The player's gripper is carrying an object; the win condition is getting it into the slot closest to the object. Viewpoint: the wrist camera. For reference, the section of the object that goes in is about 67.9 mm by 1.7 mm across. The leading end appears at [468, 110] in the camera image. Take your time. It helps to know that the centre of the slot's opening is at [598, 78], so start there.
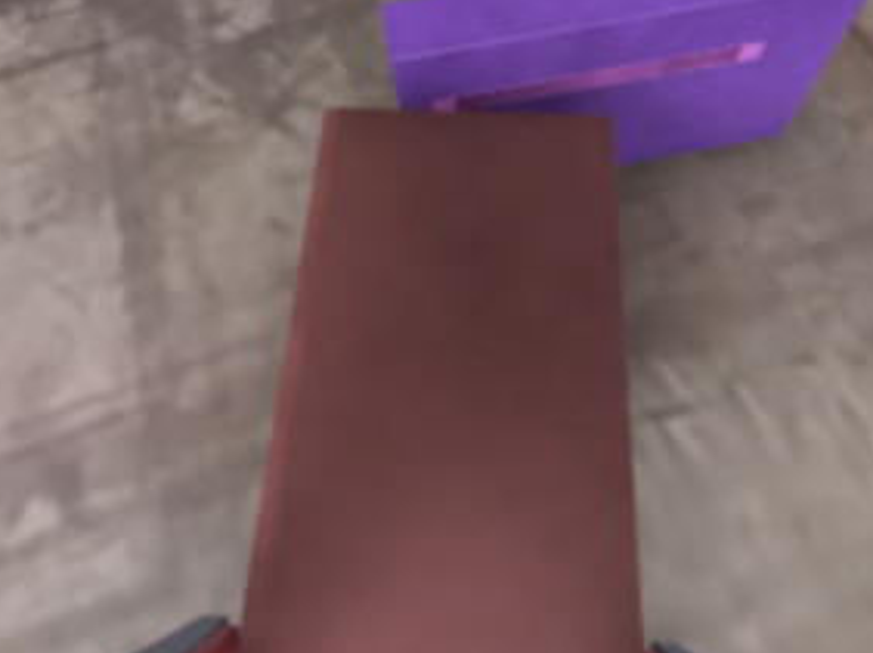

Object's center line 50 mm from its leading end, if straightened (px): [512, 316]
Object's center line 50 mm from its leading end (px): [457, 319]
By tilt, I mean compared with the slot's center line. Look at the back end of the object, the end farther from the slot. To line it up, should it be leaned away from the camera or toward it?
Away
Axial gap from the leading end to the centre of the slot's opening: 6.7 mm
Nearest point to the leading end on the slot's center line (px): [605, 101]
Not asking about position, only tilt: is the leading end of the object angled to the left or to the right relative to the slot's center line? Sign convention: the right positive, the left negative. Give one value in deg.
13
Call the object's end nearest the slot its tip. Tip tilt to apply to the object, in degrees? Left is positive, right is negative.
+13°
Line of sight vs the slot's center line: 60°
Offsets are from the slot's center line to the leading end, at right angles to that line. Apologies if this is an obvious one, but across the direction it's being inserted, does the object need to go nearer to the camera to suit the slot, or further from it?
further
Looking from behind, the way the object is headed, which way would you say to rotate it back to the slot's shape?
Counterclockwise.
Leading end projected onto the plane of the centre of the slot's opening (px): [463, 86]
